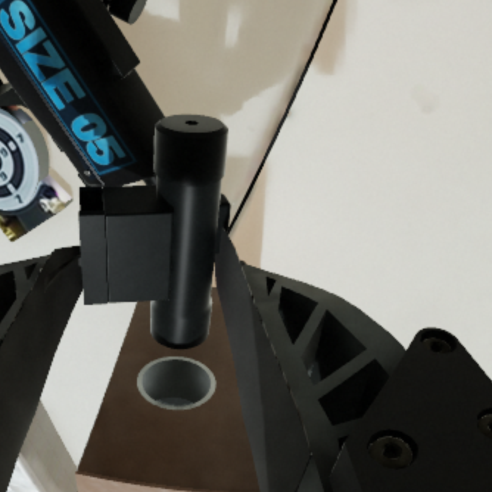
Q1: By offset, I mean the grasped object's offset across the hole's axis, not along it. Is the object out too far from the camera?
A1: Yes
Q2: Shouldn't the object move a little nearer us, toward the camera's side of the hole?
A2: Yes
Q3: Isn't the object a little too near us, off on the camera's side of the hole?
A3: No
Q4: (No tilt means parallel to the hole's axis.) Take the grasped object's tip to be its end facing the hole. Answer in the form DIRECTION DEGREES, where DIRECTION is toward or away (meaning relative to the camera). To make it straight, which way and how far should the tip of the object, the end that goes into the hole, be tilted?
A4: toward 4
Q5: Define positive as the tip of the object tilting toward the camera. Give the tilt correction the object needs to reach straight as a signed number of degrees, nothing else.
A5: 4
